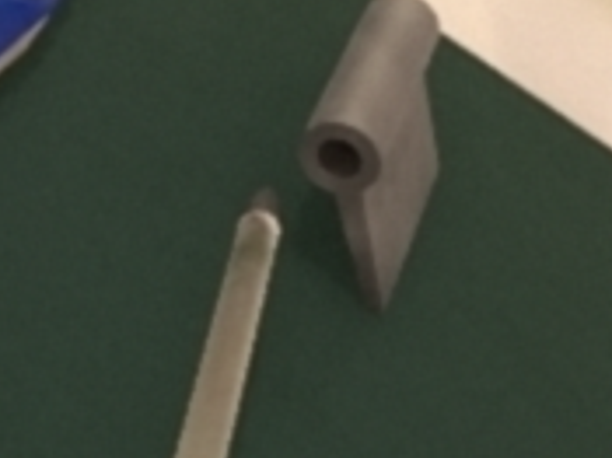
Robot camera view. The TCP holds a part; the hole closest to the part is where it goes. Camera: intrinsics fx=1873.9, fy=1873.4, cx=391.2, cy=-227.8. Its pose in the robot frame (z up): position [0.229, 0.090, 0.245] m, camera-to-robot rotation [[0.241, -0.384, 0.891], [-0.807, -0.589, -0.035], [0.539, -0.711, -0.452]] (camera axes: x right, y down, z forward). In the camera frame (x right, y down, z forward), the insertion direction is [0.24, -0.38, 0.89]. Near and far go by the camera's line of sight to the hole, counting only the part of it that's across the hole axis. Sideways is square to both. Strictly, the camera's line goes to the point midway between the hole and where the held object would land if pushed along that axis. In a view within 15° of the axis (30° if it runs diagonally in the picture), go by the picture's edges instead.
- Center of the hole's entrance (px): [339, 158]
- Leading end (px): [268, 192]
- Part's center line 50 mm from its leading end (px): [219, 399]
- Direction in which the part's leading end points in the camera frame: [0.06, -0.33, 0.94]
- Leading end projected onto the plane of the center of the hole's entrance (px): [300, 129]
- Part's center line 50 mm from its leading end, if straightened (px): [154, 414]
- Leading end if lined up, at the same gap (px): [309, 222]
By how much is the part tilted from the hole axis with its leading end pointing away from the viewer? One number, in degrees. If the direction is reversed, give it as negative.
8
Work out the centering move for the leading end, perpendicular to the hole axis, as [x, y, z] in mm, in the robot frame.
[0.0, -8.0, -0.1]
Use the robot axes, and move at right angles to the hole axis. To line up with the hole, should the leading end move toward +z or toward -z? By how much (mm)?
0 mm
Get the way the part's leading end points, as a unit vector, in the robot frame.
[0.98, 0.11, -0.16]
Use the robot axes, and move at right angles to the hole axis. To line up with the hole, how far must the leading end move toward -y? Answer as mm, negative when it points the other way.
8
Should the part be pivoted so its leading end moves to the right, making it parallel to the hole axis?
Yes
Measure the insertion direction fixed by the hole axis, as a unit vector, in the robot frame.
[1.00, 0.00, 0.00]
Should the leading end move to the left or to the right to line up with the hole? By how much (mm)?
Right, 8 mm
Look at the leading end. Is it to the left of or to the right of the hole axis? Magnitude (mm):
Left, 8 mm
